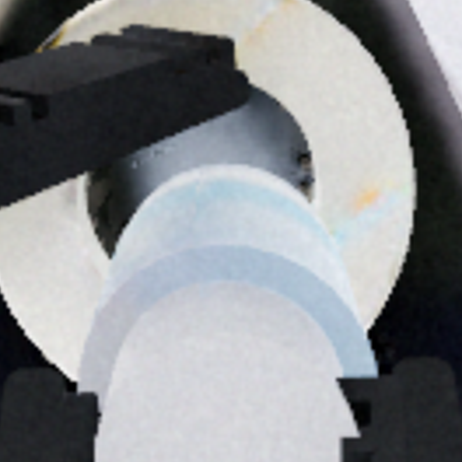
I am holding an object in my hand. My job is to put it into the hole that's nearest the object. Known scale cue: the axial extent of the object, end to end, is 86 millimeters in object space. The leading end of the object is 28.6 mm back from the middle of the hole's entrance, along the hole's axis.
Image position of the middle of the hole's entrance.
[198, 198]
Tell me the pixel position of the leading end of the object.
[228, 271]
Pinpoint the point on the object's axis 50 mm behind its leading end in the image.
[227, 362]
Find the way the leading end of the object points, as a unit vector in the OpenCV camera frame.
[-0.02, -0.14, 0.99]
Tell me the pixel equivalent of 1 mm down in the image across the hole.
9.1
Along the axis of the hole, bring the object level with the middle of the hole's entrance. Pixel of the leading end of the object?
[226, 236]
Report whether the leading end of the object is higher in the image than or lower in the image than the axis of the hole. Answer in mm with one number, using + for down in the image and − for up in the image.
4.2
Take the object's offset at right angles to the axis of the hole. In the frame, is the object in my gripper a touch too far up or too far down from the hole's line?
down
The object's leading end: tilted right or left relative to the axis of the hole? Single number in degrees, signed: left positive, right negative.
-0.5
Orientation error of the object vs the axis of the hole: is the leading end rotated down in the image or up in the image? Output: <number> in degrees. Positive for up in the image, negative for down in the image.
0.2
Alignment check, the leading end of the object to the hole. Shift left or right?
left
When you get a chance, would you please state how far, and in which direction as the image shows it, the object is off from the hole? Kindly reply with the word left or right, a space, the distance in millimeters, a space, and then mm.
right 3.0 mm
